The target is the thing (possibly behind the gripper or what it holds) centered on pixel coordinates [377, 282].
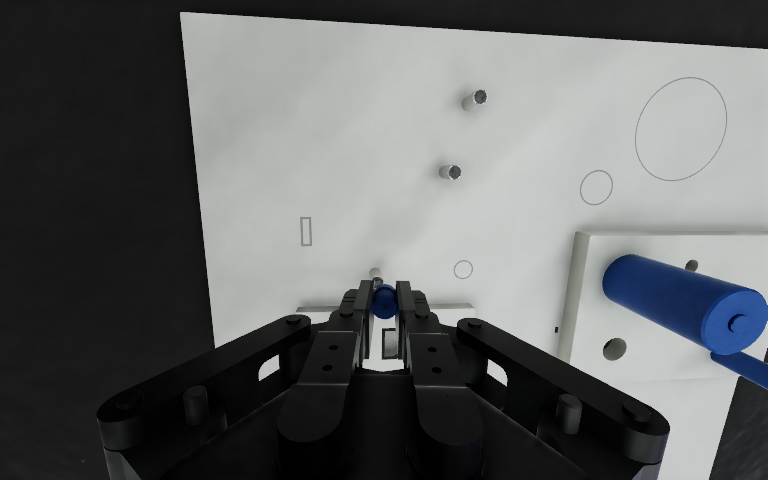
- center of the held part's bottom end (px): (385, 294)
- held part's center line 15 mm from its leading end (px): (384, 307)
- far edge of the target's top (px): (378, 288)
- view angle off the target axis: 20°
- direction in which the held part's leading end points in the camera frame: [0.01, -0.22, 0.98]
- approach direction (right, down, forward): [-0.09, -0.21, 0.97]
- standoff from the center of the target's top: 18.4 mm
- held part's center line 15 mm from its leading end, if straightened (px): (388, 306)
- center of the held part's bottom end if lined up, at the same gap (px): (379, 294)
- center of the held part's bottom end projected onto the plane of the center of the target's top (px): (382, 282)
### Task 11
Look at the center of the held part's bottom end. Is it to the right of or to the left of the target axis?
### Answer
right
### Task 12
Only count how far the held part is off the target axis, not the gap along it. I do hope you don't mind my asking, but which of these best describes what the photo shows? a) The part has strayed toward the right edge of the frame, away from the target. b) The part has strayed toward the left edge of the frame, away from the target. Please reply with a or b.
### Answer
a
